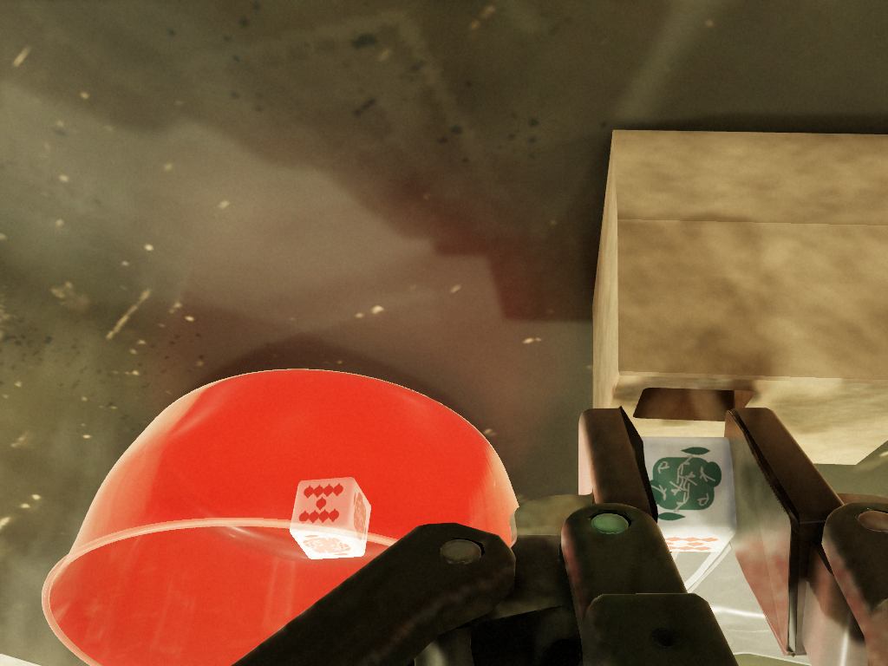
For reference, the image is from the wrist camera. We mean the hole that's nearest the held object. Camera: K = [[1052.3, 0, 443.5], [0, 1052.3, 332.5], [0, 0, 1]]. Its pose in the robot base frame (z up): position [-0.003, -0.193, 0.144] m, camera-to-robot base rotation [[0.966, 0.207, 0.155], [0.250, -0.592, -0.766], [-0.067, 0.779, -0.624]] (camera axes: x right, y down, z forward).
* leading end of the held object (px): (675, 448)
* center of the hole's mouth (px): (691, 405)
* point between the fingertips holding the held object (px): (673, 464)
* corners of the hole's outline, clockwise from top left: (644, 387), (756, 391), (734, 421), (631, 418)
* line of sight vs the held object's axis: 75 degrees
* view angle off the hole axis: 73 degrees
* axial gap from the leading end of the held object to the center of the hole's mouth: 6.6 mm
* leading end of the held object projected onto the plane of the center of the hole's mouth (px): (674, 409)
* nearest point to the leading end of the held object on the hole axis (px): (692, 444)
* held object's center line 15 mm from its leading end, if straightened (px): (677, 538)
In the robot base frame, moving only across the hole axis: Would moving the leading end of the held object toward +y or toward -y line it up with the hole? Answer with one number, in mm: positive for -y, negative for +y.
-3.4
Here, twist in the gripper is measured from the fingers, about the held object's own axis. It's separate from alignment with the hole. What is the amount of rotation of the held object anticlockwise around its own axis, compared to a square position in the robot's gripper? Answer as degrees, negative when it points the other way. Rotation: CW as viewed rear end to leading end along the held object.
+4
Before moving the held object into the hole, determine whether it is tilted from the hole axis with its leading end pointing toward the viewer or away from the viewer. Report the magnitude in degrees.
away, 1 degree
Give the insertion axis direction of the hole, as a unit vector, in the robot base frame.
[-0.09, 0.30, -0.95]
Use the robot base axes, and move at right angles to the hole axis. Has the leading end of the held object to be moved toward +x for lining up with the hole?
yes
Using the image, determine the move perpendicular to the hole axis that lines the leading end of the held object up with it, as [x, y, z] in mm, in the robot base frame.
[1.5, 3.4, 0.9]
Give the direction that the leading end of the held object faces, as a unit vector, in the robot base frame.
[-0.10, 0.28, -0.96]
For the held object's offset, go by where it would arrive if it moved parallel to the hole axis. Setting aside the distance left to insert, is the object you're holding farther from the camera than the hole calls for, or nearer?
Farther
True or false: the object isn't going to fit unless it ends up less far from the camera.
True
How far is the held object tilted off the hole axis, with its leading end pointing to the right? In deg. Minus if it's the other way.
-1
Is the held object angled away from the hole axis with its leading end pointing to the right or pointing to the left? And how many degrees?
left, 1 degree
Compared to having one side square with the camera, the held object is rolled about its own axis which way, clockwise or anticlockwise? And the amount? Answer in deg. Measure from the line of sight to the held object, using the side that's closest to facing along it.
clockwise, 7 degrees
